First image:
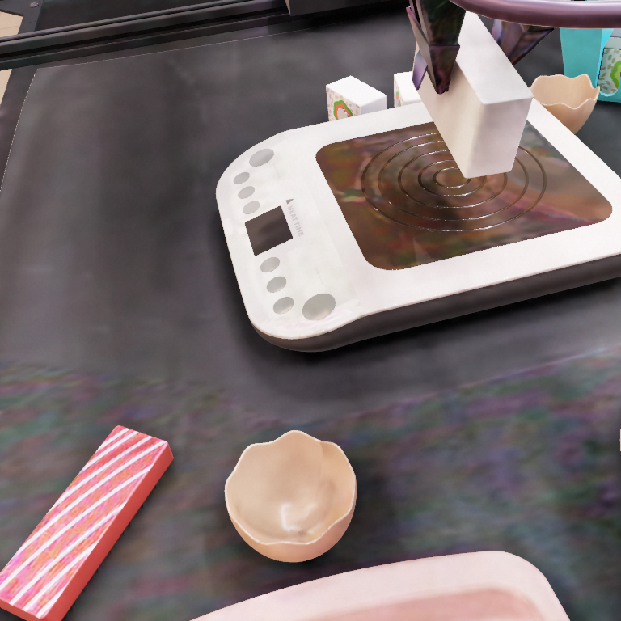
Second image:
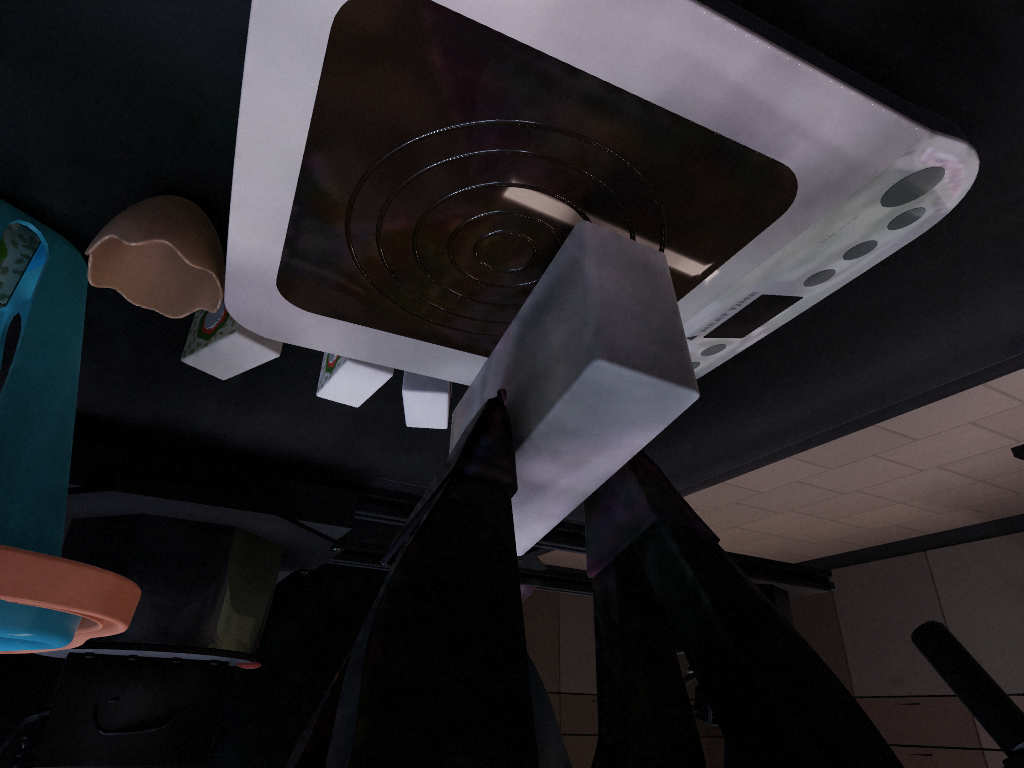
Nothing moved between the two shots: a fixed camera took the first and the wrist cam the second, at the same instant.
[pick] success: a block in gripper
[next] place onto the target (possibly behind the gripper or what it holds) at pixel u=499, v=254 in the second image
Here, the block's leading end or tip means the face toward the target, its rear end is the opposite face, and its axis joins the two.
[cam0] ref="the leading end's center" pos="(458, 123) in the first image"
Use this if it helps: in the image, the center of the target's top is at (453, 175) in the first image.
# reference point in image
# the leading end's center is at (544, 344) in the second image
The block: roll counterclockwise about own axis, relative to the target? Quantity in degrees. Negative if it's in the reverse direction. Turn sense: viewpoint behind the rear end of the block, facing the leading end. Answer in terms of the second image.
0
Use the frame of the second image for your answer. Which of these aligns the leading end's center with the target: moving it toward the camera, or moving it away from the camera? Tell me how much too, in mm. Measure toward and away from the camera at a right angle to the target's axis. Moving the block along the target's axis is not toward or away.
Away, 12.2 mm
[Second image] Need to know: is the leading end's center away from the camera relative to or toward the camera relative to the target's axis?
Toward
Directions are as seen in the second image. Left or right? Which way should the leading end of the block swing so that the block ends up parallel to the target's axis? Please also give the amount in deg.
Right, 1 degree
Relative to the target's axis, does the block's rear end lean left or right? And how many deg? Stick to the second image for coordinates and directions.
Right, 1 degree
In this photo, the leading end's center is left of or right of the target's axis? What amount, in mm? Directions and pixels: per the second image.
Right, 11.8 mm
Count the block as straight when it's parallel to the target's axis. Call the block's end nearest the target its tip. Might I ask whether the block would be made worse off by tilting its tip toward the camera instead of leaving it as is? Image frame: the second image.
No
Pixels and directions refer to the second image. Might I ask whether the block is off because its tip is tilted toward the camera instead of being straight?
No
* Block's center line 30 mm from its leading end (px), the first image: (471, 62)
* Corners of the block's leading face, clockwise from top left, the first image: (410, 80), (452, 74), (512, 171), (464, 179)
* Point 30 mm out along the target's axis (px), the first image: (455, 119)
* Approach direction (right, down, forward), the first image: [0.10, 0.73, 0.67]
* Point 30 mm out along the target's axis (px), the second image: (496, 345)
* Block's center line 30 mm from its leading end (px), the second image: (549, 452)
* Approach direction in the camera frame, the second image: [0.02, -0.88, 0.47]
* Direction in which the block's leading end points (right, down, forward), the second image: [0.00, -0.77, 0.64]
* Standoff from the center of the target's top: 37.1 mm
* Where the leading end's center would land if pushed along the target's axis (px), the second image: (544, 224)
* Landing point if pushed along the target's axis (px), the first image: (455, 195)
